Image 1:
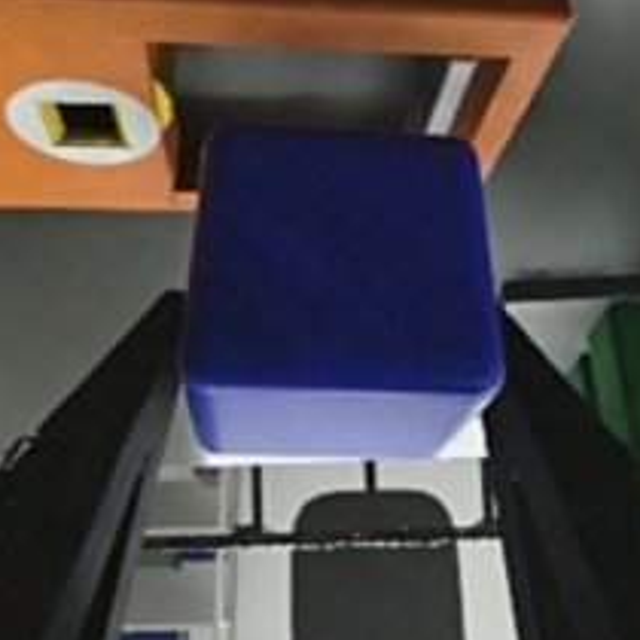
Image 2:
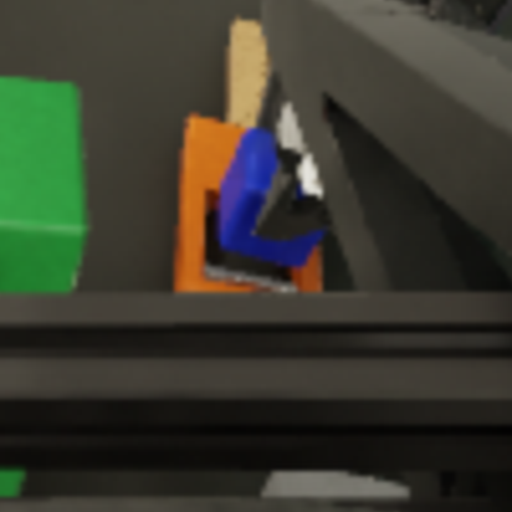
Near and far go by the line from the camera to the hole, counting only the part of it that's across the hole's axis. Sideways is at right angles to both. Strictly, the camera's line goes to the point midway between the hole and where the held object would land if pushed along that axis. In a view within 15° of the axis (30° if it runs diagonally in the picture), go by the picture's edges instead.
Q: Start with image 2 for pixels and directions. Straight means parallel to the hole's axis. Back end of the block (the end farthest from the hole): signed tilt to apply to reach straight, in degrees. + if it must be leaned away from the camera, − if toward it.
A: -3°
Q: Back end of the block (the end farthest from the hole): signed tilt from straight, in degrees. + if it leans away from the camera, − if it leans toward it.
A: 3°
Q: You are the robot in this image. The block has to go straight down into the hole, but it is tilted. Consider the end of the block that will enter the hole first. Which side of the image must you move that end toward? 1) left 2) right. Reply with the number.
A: 2
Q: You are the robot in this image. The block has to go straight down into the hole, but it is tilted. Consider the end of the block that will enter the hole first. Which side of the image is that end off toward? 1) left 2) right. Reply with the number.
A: 1
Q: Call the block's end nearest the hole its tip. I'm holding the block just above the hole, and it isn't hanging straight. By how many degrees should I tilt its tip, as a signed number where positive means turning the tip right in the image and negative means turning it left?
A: 3°
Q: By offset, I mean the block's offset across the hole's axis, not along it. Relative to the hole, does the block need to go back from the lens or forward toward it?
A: Back from the lens, 2 mm.
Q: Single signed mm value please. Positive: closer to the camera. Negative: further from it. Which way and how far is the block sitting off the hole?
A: 2
